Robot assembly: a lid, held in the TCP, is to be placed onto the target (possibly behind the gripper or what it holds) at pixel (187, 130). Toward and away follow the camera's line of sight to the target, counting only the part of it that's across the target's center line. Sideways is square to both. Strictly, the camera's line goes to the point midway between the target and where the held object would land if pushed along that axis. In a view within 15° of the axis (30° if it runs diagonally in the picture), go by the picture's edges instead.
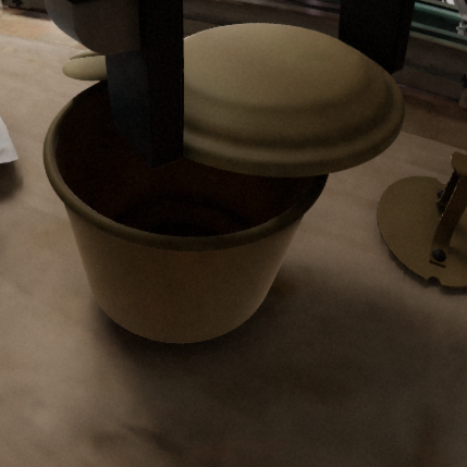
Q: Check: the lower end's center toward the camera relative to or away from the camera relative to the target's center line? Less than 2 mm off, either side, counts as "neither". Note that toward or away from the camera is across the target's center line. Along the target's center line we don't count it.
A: away
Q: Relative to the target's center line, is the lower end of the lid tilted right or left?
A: right
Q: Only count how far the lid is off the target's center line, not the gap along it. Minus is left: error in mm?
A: 19 mm
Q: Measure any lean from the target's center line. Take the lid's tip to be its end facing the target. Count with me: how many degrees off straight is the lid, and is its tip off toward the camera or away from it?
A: 3 degrees, toward the camera.
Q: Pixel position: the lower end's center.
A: (266,88)
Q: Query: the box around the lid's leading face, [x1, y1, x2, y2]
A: [128, 37, 402, 178]
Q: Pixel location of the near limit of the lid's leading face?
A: (271,177)
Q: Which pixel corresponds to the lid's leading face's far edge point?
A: (261,37)
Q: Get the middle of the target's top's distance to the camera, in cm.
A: 10.9 cm
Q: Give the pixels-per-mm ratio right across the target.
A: 4.1
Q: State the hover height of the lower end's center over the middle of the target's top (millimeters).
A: 4 mm
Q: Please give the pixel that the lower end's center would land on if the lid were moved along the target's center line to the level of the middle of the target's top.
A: (265,99)
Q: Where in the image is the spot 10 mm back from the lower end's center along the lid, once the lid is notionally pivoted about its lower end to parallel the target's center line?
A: (270,54)
